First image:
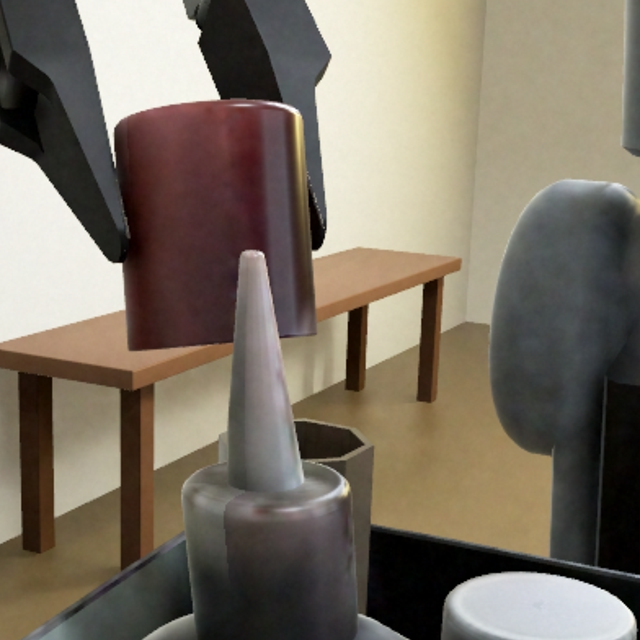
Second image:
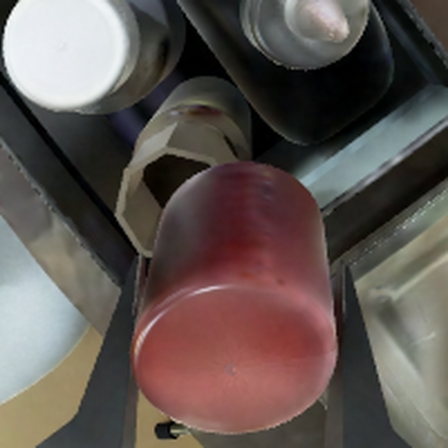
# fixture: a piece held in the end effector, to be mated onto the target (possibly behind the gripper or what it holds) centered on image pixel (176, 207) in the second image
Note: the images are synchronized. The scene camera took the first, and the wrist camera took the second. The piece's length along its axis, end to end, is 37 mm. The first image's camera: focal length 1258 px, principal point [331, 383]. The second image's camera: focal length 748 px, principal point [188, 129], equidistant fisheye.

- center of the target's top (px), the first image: [296, 439]
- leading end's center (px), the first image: [223, 343]
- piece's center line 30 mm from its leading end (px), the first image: [206, 158]
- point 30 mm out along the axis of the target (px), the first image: [301, 265]
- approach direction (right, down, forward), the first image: [-0.04, 0.97, 0.25]
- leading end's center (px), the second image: [240, 235]
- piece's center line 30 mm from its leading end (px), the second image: [240, 338]
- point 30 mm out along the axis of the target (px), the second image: [160, 254]
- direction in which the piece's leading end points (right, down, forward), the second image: [0.06, -0.41, 0.91]
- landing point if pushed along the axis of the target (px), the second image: [241, 209]
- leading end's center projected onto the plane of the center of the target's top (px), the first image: [222, 448]
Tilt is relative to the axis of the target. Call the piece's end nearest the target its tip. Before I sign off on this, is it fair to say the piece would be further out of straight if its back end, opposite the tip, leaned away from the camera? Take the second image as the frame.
Yes
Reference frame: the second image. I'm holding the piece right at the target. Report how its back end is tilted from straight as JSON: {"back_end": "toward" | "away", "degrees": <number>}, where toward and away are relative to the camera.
{"back_end": "away", "degrees": 14}
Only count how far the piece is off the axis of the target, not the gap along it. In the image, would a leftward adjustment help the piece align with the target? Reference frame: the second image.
Yes
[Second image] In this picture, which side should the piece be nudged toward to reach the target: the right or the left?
It should be nudged toward the left.
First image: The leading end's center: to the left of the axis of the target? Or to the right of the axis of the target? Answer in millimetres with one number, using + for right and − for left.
-12.4
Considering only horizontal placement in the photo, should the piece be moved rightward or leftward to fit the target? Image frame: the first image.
It should be moved rightward.
